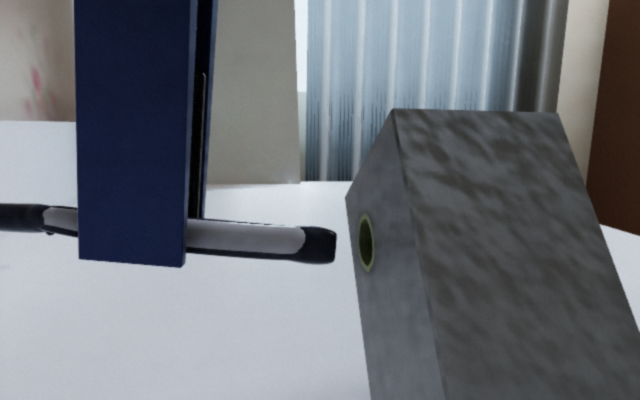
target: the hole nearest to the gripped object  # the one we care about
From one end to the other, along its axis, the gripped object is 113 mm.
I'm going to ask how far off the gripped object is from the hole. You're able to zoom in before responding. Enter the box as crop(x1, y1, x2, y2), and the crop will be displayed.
crop(200, 160, 420, 380)
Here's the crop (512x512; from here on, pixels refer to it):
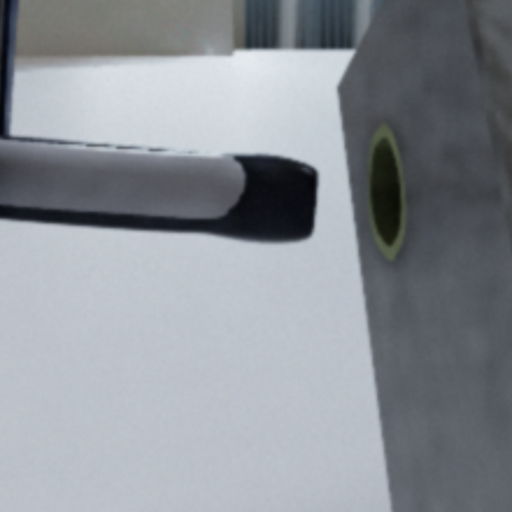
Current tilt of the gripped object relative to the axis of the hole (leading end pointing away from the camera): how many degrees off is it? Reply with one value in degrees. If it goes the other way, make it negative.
-10
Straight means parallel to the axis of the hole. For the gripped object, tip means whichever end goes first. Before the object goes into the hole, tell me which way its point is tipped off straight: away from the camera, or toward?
Toward
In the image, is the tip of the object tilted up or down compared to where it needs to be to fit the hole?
down
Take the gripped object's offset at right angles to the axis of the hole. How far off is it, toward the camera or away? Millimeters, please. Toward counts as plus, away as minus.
-6 mm
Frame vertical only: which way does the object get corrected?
Toward the top
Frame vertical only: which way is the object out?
Toward the bottom
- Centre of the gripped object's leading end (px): (315, 203)
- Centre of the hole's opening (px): (385, 191)
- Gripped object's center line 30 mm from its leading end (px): (68, 179)
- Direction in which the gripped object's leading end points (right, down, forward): [1.00, 0.10, 0.01]
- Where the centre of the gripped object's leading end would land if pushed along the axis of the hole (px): (372, 201)
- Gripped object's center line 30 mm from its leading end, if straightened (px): (62, 212)
